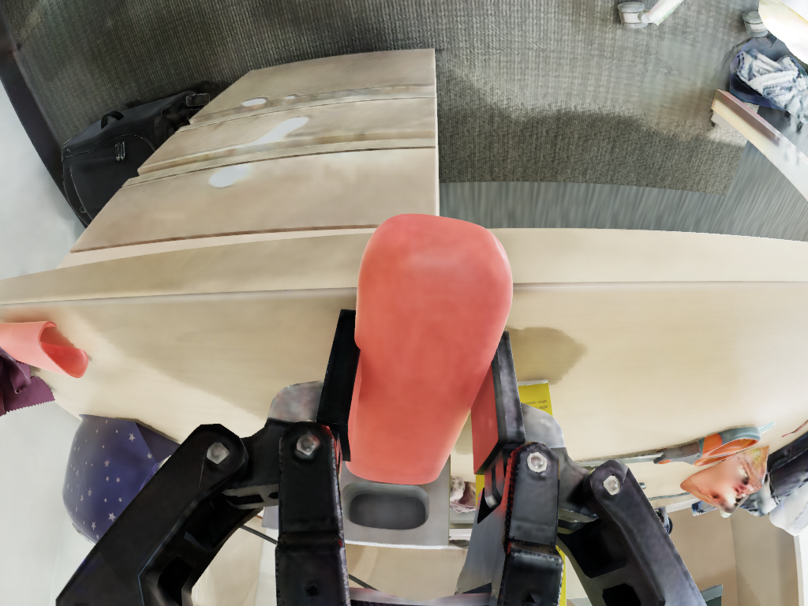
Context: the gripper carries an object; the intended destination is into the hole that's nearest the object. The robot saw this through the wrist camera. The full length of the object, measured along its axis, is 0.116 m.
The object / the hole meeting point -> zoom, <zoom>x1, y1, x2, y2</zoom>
<zoom>130, 140, 570, 580</zoom>
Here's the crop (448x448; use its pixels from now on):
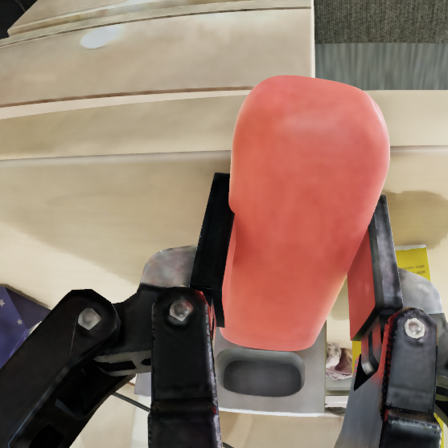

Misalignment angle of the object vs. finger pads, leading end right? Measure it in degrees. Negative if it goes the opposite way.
0

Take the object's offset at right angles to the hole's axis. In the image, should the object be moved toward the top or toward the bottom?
Bottom

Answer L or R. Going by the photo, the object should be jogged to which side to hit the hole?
L

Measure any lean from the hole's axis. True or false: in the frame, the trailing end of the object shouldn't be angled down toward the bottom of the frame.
False

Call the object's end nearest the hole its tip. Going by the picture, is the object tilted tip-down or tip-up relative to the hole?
tip-down

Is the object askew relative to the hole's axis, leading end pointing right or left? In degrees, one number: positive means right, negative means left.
-7

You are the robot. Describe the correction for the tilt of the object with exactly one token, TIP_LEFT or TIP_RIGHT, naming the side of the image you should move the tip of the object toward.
TIP_RIGHT

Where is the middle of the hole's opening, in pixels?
[258, 372]

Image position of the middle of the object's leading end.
[268, 327]

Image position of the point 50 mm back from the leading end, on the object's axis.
[283, 267]

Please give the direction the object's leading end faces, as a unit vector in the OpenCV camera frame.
[-0.12, 0.73, 0.67]

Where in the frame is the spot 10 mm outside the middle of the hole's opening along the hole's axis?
[257, 369]

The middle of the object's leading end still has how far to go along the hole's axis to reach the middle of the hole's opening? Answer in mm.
Unclear when looking along the axis: about 4 to 24 mm. A look from the side would settle it.

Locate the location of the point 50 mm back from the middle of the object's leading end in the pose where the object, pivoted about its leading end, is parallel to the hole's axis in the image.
[264, 286]

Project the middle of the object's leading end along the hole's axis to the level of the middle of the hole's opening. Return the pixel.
[269, 337]

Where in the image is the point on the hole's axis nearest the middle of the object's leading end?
[256, 366]

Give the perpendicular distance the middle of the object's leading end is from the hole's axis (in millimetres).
18.4 mm
